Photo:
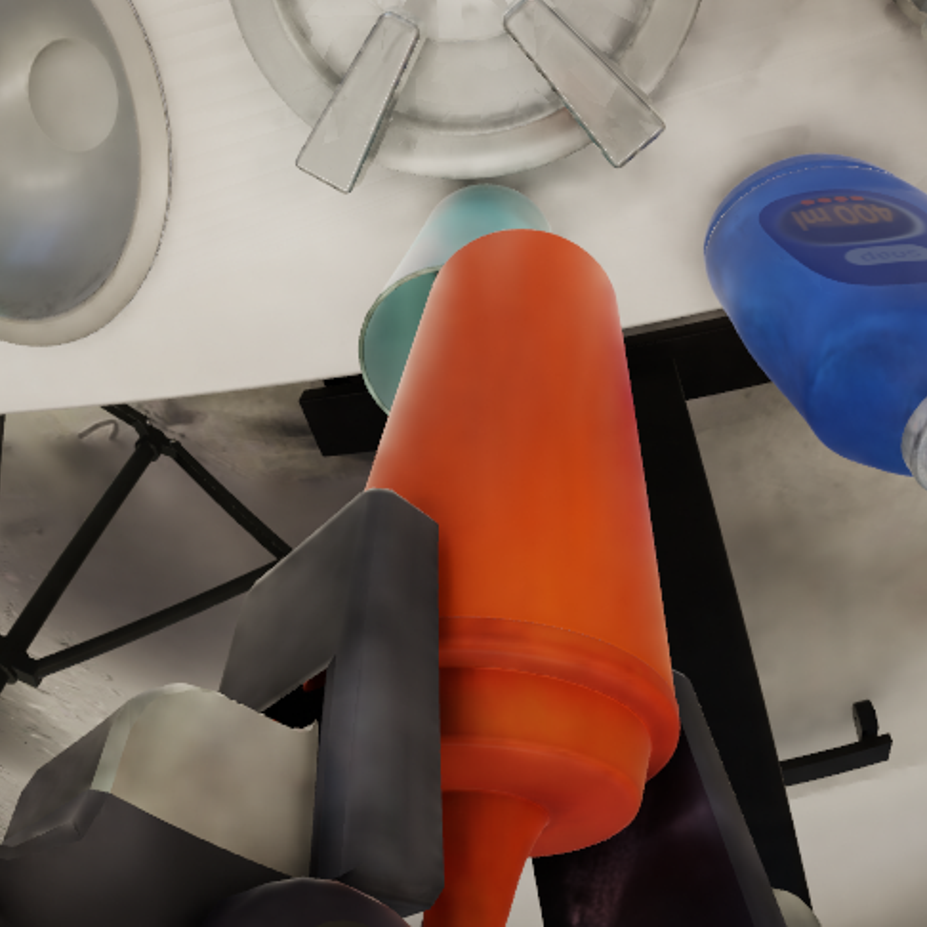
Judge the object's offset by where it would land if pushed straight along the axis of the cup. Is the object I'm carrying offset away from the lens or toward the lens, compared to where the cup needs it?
It's offset toward the lens.

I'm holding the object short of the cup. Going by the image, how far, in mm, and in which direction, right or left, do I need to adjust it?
10 mm, left

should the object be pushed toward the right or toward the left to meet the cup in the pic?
toward the left
